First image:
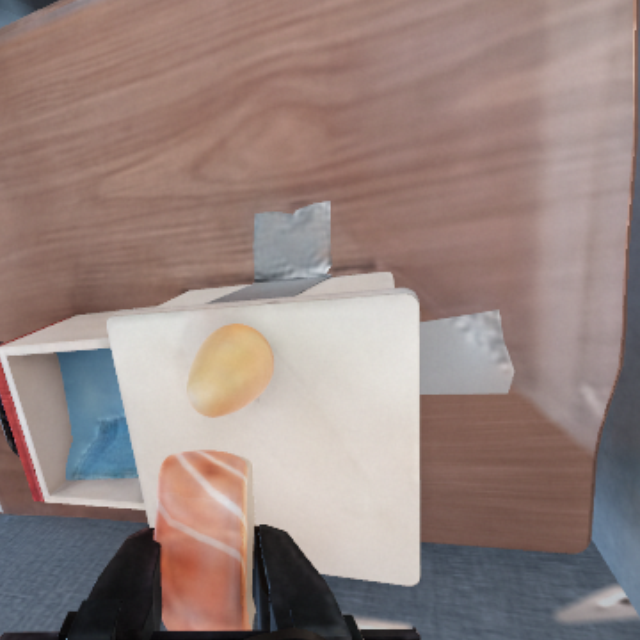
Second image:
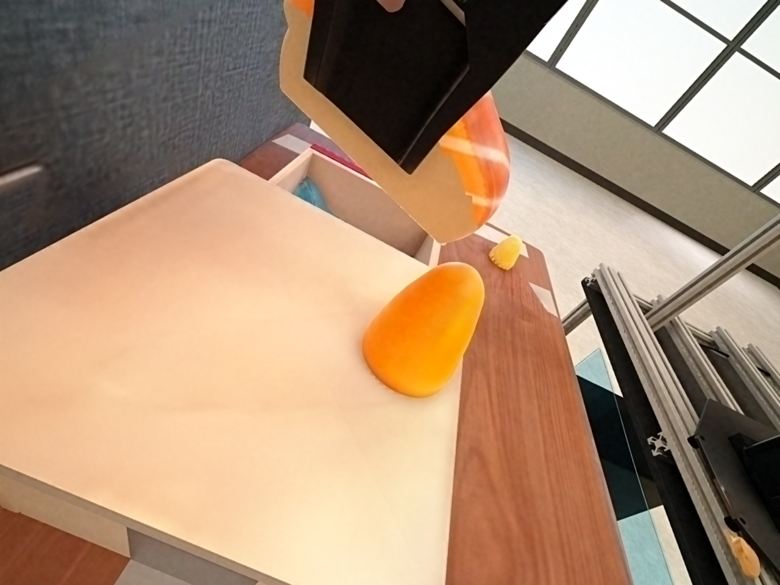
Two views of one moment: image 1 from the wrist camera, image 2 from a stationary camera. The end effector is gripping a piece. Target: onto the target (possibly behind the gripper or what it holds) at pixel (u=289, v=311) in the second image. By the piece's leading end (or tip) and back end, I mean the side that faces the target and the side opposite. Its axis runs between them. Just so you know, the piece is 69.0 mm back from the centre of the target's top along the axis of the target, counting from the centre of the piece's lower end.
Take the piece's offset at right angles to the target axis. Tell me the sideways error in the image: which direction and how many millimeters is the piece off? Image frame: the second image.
Right, 7.7 mm
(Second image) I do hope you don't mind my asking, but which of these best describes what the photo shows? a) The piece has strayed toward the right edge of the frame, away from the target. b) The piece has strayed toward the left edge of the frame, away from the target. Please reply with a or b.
a
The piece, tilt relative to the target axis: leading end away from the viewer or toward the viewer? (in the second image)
Away
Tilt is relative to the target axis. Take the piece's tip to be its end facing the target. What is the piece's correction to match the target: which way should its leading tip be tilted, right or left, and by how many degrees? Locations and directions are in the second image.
Right, 16 degrees
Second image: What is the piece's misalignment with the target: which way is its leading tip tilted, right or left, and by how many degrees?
Left, 16 degrees
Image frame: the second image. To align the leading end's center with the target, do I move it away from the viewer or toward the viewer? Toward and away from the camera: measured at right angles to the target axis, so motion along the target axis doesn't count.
Away
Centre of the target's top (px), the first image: (258, 449)
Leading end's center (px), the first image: (215, 525)
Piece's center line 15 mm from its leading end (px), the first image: (204, 543)
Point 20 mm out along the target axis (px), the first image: (248, 471)
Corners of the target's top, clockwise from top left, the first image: (102, 316), (420, 290), (422, 589), (153, 552)
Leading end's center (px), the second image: (384, 151)
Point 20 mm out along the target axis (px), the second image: (304, 272)
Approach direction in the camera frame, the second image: [-0.41, 0.67, 0.62]
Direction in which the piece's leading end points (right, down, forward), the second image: [-0.63, 0.42, 0.66]
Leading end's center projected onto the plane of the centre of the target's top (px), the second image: (307, 324)
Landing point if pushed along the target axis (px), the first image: (260, 434)
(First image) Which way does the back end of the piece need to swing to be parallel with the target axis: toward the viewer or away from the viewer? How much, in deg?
19° away
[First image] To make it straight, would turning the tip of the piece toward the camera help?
Yes
